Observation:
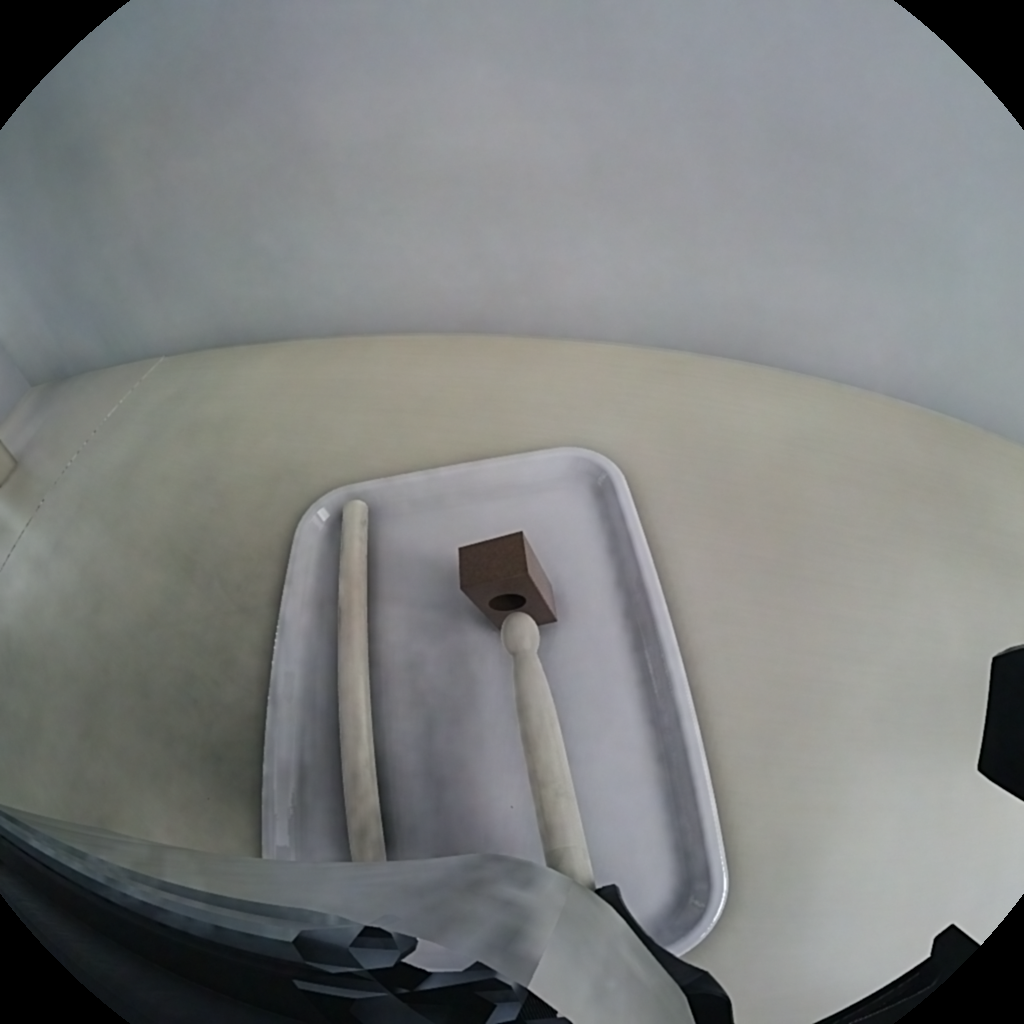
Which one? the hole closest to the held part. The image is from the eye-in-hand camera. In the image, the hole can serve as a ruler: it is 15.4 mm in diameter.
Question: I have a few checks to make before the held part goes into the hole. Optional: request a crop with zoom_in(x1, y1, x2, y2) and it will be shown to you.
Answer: zoom_in(410, 570, 620, 780)
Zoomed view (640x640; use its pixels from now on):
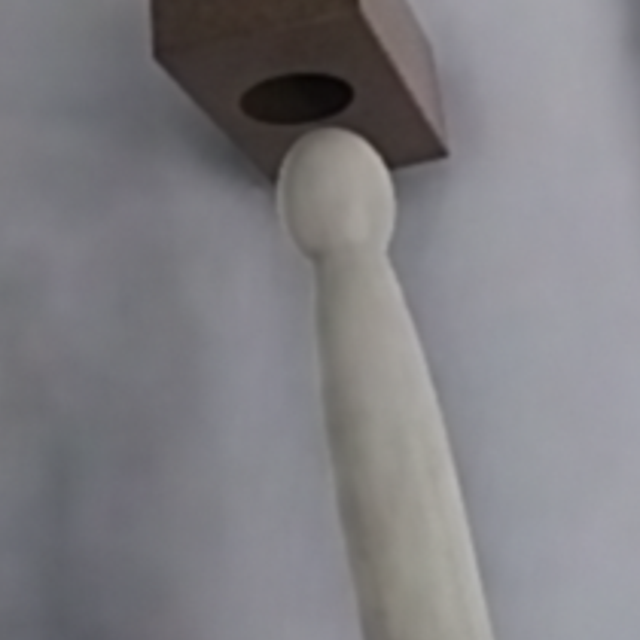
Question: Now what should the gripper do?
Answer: Swing the held part's tail end 4° left, pivoting on its leading end. Shift the held part 0.0028 m left and 0.0033 m farther from the camera. Then push it straight in.
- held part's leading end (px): [322, 132]
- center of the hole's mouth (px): [296, 99]
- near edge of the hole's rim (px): [293, 73]
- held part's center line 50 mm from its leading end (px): [400, 512]
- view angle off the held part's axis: 65°
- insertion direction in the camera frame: [-0.10, -0.78, 0.61]
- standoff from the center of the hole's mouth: 0.0066 m
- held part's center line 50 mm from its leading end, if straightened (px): [368, 518]
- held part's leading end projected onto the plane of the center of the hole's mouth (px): [316, 86]
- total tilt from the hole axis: 4°
